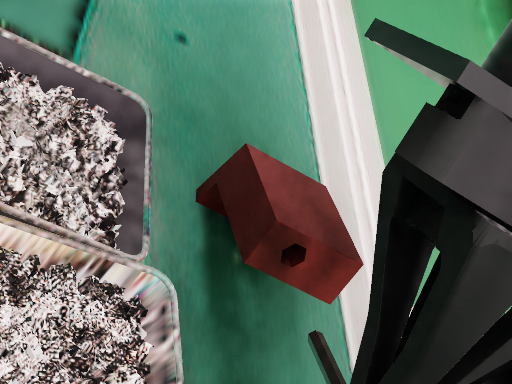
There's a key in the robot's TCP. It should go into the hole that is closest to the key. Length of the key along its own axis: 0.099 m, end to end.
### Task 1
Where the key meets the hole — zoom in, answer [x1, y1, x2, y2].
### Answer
[220, 164, 440, 384]
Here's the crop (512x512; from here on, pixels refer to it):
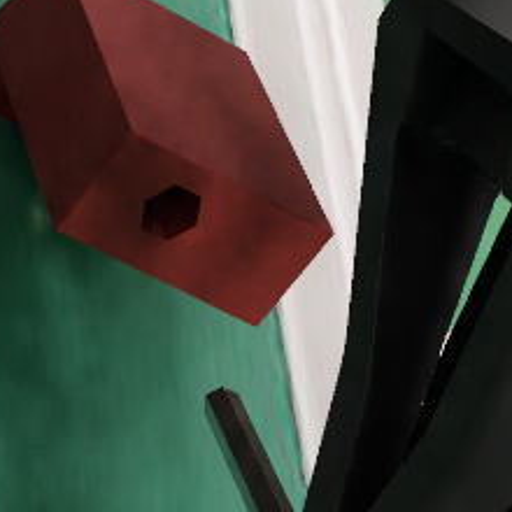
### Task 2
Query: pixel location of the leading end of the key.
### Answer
(221, 403)
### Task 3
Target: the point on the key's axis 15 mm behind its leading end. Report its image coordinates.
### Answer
(246, 458)
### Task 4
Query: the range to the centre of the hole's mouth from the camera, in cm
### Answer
40.3 cm
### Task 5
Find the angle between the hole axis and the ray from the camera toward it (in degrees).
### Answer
37
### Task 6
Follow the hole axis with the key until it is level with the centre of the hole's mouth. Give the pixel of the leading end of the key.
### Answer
(168, 266)
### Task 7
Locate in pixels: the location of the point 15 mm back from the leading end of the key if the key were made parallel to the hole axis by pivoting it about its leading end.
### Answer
(248, 472)
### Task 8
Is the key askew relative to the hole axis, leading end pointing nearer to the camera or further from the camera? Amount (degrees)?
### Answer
9° further
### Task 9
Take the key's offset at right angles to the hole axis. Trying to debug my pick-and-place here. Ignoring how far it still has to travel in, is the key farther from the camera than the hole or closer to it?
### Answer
Farther
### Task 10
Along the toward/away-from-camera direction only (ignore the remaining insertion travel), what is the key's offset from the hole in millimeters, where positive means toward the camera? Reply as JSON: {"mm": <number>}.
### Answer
{"mm": -9}
